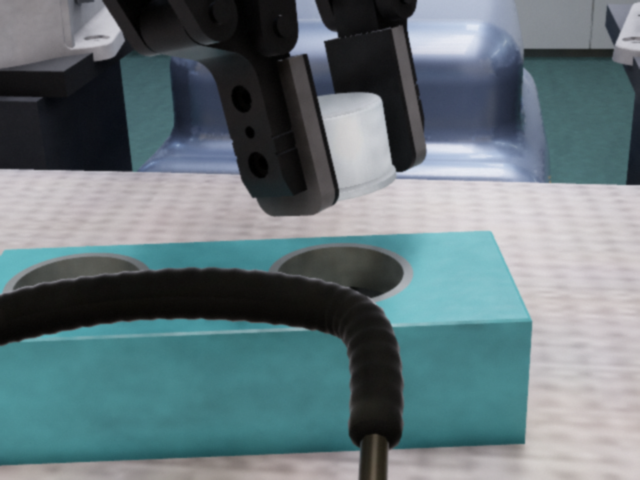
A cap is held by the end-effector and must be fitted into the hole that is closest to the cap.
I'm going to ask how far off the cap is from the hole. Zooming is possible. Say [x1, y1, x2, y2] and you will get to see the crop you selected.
[200, 20, 550, 370]
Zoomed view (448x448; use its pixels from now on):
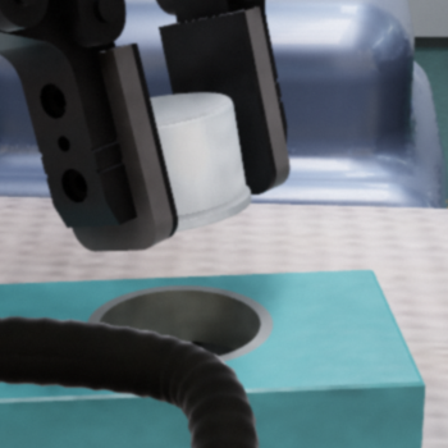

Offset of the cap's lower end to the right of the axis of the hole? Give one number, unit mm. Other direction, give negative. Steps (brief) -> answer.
Leading end at (169, 212), hole at (179, 323)
Gap along the axis ≈ 26.0 mm
Pushed straight in, it lands at (172, 325)
Its miss has a component of 6.5 px to the left
Scale that way ≈ 4.66 px/mm
Offset = 6.5 / 4.66 = 1.4 mm
So: -1.4

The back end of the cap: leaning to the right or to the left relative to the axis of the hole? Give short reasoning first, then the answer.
Leading end at (169, 212)
20 mm back along its center line: (154, 116)
If it were straight, that would be at (166, 118)
The difference has a component of 12.4 px to the left
At about 4.99 px/mm, that's 12.4 / 4.99 = 2.5 mm
Its back end leans asin(2.5 / 20) = 7° that way, so its leading end points to the right
So: Left

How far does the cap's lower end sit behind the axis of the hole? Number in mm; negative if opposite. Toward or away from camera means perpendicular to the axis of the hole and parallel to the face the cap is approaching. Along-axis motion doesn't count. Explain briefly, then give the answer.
Leading end at (169, 212), hole at (179, 323)
Gap along the axis ≈ 26.0 mm
Pushed straight in, it lands at (172, 325)
Its miss has a component of 1.8 px toward the viewer
Scale that way ≈ 2.05 px/mm
Offset = 1.8 / 2.05 = 0.9 mm
So: -0.9

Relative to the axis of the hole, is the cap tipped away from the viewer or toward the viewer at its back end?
Away

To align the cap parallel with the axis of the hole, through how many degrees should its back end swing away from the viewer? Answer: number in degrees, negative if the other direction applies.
-7
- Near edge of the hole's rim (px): (180, 361)
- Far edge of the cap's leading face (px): (170, 192)
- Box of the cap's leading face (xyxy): [87, 189, 251, 237]
